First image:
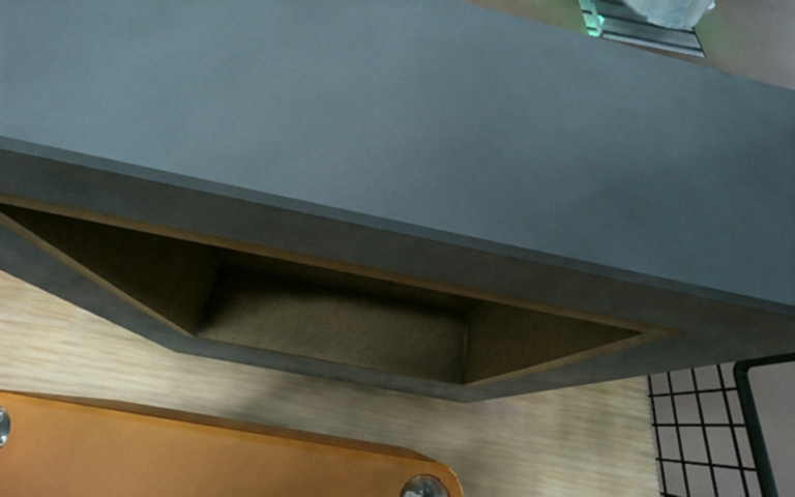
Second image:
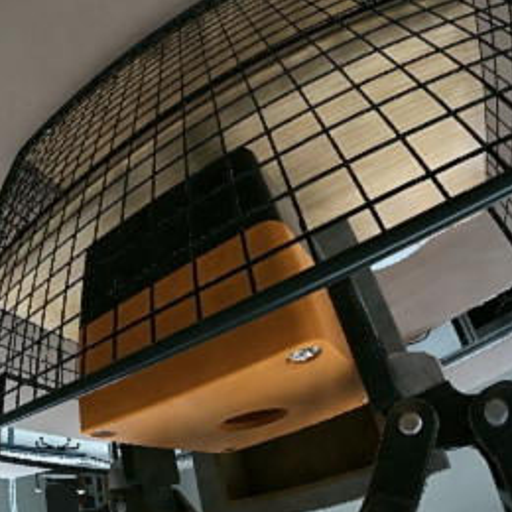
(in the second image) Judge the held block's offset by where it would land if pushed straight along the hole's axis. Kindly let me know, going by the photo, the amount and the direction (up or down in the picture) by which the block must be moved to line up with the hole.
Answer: Down, 22 mm
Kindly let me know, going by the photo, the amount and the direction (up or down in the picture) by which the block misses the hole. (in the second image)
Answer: Up, 22 mm
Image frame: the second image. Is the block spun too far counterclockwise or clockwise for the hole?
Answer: Counterclockwise
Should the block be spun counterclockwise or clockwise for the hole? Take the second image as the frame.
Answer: Clockwise
